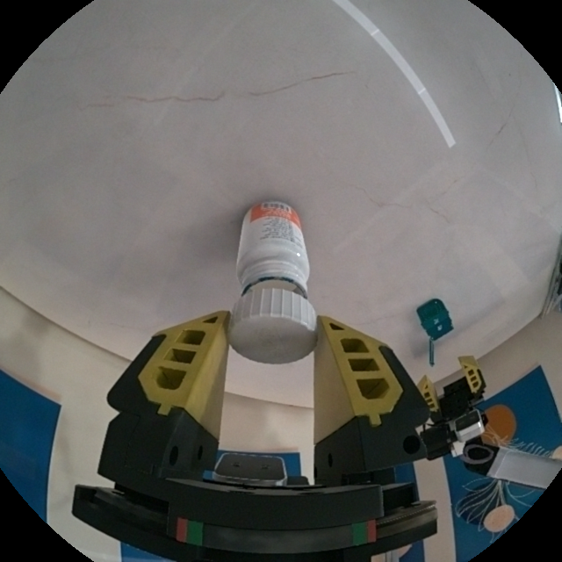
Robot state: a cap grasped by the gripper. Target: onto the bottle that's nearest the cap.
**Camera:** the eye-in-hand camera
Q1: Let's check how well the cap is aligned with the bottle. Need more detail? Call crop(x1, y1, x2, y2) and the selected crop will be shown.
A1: crop(230, 250, 340, 360)
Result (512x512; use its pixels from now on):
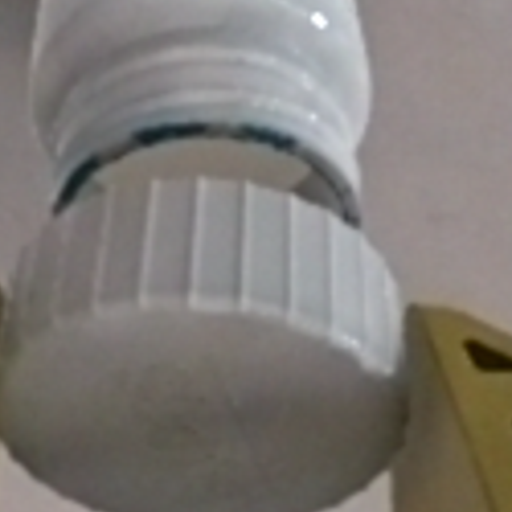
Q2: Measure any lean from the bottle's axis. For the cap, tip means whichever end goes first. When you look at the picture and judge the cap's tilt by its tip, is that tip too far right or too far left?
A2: The tip is too far right.
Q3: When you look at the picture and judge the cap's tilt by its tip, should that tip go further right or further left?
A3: The tip should go further left.
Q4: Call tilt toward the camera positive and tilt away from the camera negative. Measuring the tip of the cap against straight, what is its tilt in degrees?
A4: -4°
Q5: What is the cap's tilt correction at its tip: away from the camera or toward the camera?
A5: The tip needs 4° toward the camera.
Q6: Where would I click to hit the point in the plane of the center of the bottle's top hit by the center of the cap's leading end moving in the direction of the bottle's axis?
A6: [199, 234]
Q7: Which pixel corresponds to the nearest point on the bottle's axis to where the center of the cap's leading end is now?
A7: [208, 320]
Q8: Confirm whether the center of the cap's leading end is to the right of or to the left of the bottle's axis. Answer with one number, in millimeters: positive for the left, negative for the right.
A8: 0.6
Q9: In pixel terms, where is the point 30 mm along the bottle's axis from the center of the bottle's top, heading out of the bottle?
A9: [215, 472]
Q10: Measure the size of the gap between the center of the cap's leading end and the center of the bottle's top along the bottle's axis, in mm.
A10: 11.7
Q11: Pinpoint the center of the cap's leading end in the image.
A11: [203, 318]
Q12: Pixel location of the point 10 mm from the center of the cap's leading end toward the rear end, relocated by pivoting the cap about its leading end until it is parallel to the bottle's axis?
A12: [206, 398]
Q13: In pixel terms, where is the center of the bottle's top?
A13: [204, 236]
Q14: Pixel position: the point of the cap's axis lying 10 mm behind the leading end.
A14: [198, 394]
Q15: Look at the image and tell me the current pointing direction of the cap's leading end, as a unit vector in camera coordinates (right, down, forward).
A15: [0.03, -0.66, 0.75]
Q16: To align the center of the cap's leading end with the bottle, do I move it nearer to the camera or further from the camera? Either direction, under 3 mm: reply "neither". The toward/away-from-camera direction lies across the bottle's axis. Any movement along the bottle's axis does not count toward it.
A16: neither
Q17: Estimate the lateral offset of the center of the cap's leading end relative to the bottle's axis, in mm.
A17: 0.7
